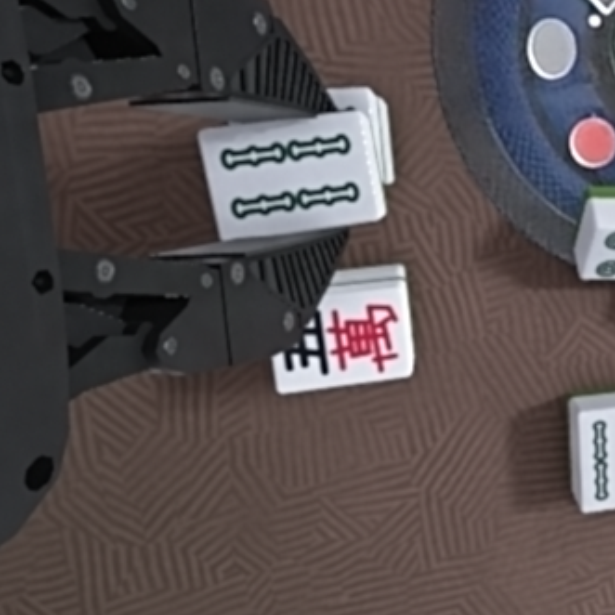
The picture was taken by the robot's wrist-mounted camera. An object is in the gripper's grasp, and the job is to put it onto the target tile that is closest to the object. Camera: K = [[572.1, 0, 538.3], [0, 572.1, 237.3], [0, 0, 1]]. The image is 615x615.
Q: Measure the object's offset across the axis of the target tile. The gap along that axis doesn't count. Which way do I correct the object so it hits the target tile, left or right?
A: left
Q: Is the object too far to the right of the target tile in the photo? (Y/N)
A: Y
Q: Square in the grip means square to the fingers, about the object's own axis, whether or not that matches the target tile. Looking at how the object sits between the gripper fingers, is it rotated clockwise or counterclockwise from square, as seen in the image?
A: Counterclockwise
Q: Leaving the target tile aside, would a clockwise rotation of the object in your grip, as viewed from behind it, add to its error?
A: No
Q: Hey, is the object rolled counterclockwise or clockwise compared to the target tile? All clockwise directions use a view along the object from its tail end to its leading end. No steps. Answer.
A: counterclockwise
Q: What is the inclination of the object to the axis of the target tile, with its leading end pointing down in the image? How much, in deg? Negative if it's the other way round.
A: 0
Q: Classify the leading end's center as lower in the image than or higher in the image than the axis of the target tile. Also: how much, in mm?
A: lower, 13.0 mm
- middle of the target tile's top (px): [304, 140]
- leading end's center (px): [308, 176]
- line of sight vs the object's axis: 12°
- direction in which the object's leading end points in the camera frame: [-0.17, -0.10, 0.98]
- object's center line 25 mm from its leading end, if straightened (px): [291, 176]
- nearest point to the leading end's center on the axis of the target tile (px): [302, 139]
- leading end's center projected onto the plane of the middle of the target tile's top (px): [310, 176]
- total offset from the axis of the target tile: 13.1 mm
